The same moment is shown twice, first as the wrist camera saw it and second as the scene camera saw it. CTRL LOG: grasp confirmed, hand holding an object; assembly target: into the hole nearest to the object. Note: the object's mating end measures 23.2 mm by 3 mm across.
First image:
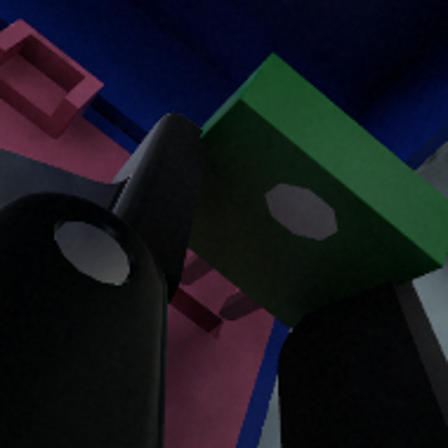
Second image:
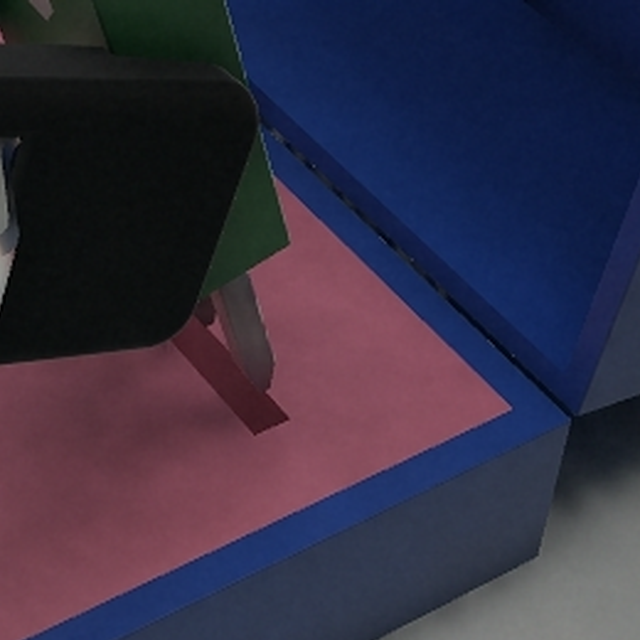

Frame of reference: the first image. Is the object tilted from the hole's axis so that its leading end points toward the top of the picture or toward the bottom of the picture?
Up
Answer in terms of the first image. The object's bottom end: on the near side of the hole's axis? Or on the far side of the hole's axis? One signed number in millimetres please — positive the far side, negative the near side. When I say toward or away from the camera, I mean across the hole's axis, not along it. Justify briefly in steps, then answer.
The first image: leading end at [177, 279], hole at [166, 289]
The second image: leading end at [207, 322], hole at [201, 347]
Let g be the gap along the axis, d the offset away from the first image's camera, and s the offset downward in the first image
s ≈ 0.0 mm
In the first image it looks 2.5 mm out along the axis: 0.64 g + 0.77 d = 2.5
In the second image it looks 0.6 mm across the axis (right is positive): 0.96 d + 0.27 s = 0.6
Solving: g = 3.2 mm, d = 0.6 mm
Answer: 0.6
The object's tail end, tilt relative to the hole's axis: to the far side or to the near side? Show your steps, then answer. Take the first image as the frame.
If it were straight, the object would be seen about 41° from end-on
It's seen about 26° from end-on
Its tail end leans 41 - 26 = 15° to the near side, so its leading end points to the far side
Answer: Near side
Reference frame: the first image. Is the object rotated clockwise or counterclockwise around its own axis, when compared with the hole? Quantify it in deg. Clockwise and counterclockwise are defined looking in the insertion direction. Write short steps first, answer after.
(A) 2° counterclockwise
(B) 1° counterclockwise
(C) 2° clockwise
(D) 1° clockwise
Across its leading end, its midline runs from [129, 240] to [225, 317]
Matched to the hole, that would run from [128, 242] to [226, 315]
So it's rolled about 2° clockwise
Answer: C
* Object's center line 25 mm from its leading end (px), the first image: [242, 234]
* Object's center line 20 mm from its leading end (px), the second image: [155, 172]
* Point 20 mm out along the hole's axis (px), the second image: [203, 178]
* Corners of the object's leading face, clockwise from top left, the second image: [143, 261], [159, 251], [276, 387], [259, 398]
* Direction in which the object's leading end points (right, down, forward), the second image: [0.19, 0.53, 0.82]
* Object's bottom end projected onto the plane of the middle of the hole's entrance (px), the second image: [207, 346]
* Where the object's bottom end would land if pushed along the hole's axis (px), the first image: [168, 287]
